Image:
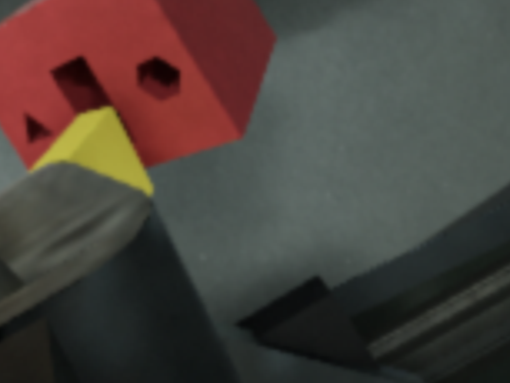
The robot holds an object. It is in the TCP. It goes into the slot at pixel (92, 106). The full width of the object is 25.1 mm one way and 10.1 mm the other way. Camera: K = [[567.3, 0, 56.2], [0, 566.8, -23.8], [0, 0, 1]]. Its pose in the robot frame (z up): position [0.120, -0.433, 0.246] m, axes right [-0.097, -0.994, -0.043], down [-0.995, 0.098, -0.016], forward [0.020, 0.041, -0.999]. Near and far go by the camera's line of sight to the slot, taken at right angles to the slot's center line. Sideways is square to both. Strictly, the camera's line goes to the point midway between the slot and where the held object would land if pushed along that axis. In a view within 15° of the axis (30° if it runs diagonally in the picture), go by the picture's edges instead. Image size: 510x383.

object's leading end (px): [118, 149]
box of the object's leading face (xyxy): [82, 103, 154, 193]
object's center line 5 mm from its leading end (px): [110, 160]
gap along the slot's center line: 3.6 mm
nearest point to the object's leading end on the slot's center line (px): [86, 113]
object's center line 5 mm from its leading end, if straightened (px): [110, 160]
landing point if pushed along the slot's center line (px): [123, 141]
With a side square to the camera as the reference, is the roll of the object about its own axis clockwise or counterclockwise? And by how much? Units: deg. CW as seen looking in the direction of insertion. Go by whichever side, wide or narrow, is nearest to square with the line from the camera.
clockwise, 34 deg
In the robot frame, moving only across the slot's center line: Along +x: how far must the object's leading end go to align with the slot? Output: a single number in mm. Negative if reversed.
9.9
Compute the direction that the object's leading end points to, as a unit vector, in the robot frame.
[0.27, -0.47, -0.84]
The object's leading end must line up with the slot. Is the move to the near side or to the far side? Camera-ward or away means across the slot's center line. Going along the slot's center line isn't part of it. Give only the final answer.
near side
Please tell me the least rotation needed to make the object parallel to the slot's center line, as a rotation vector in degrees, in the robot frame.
[1, 0, 0]
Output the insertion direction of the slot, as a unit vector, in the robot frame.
[0.28, -0.45, -0.85]
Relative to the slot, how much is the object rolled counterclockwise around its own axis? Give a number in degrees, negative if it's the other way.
-7
